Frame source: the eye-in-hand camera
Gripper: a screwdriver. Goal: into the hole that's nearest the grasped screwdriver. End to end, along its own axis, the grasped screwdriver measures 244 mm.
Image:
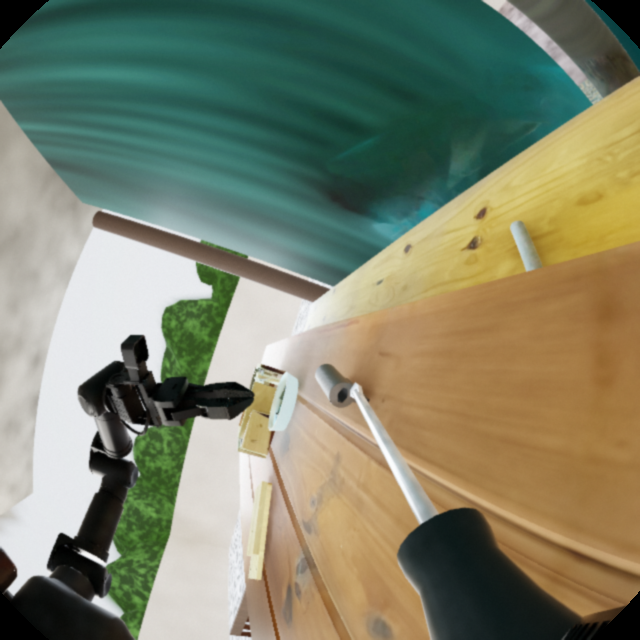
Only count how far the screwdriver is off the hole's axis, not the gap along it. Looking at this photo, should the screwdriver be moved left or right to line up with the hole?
It should be moved left.

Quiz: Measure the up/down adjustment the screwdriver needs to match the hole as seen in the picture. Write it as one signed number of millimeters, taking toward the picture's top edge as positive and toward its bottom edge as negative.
-6.1 mm

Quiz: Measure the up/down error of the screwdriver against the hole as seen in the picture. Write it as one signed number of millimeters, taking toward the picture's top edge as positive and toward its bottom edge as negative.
+6.1 mm

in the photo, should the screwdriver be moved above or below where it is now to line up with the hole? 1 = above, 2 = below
2

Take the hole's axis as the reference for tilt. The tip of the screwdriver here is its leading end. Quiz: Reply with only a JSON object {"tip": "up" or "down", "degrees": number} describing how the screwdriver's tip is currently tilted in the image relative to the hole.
{"tip": "down", "degrees": 3}

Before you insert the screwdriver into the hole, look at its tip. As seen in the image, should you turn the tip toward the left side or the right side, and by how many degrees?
The left side, 9 degrees

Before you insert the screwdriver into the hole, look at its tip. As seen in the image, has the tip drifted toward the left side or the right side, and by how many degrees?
The right side, 9 degrees
